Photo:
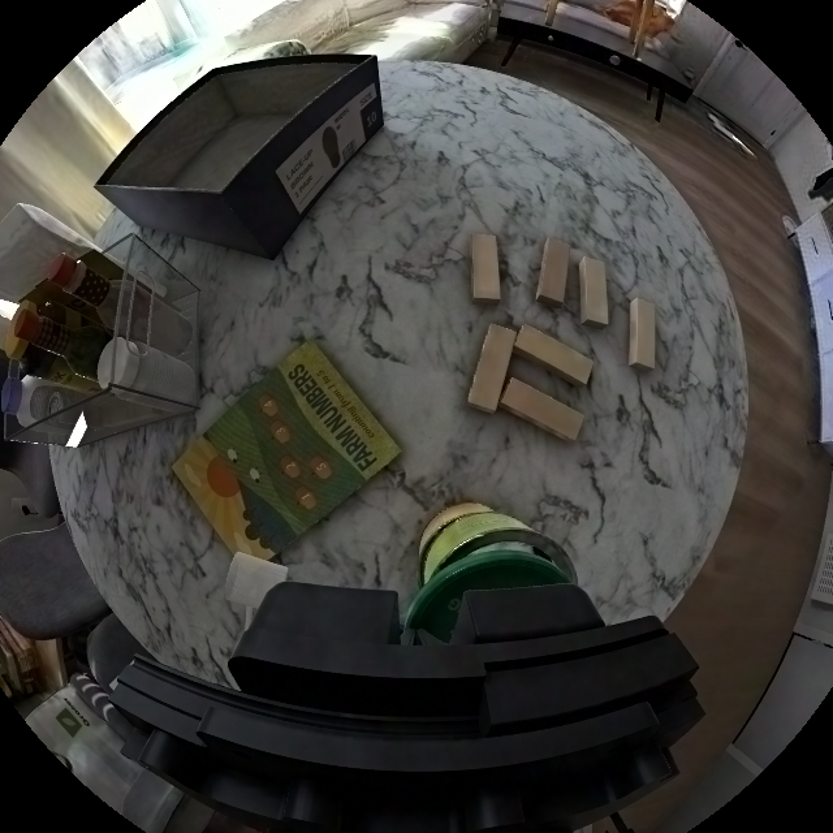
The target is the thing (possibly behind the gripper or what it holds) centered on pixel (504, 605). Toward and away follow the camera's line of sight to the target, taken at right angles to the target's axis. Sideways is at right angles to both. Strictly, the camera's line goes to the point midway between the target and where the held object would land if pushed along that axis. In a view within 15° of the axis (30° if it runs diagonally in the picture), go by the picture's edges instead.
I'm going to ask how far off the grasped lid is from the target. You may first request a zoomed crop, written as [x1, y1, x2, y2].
[280, 470, 600, 790]
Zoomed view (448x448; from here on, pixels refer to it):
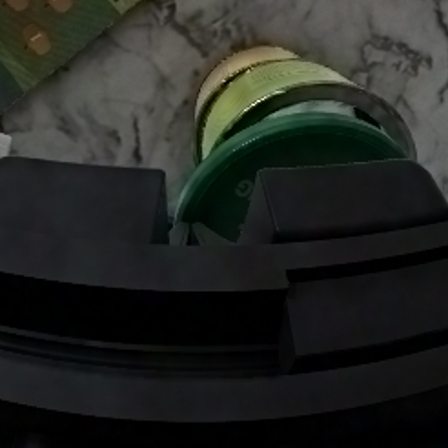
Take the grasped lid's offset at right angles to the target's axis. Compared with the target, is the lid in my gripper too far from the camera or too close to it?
It's too far from the camera.
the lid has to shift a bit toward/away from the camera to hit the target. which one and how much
toward, 4.1 mm
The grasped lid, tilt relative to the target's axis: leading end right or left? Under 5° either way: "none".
none
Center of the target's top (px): (314, 189)
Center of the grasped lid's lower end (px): (300, 225)
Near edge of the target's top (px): (268, 94)
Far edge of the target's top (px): (352, 266)
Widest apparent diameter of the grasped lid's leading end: 248 px
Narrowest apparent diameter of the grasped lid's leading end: 196 px
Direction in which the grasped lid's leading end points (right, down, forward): [0.00, 0.09, 1.00]
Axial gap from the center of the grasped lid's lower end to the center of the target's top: 14.1 mm
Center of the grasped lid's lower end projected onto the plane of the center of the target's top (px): (293, 209)
